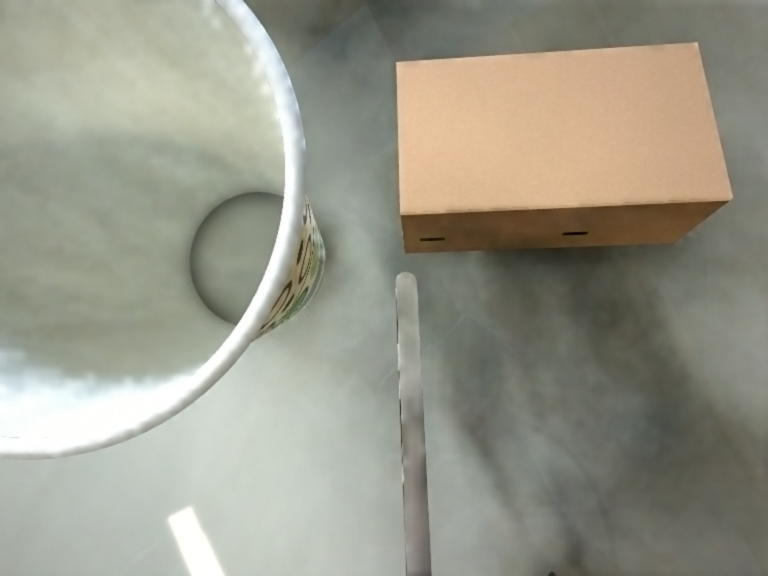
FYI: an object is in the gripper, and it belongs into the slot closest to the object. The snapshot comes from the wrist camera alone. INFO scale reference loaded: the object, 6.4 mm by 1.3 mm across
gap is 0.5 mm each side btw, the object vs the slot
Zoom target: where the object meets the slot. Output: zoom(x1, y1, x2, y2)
zoom(340, 180, 520, 360)
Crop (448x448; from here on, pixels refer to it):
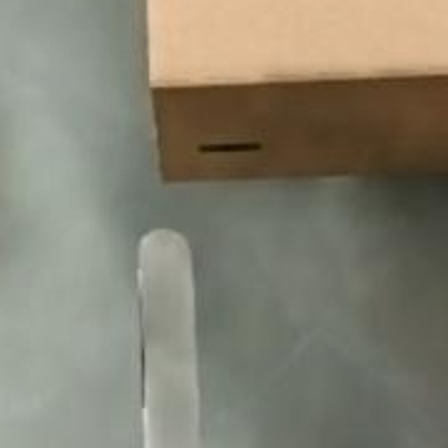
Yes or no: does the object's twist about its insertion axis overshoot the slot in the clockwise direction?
Yes
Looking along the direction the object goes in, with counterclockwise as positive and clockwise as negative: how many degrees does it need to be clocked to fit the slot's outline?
17°
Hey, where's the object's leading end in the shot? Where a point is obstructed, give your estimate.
[163, 229]
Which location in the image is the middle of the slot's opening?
[230, 147]
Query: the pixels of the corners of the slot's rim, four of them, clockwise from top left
[198, 145], [261, 143], [260, 150], [198, 152]
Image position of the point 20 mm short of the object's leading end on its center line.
[171, 397]
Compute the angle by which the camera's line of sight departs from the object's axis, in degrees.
71°
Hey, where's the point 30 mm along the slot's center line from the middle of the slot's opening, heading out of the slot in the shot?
[240, 396]
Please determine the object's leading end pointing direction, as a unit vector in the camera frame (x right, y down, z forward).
[-0.03, -0.96, 0.29]
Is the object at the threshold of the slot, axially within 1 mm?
no
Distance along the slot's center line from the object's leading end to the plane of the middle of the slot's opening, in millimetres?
9.9 mm
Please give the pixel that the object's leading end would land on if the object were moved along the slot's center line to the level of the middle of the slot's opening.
[161, 151]
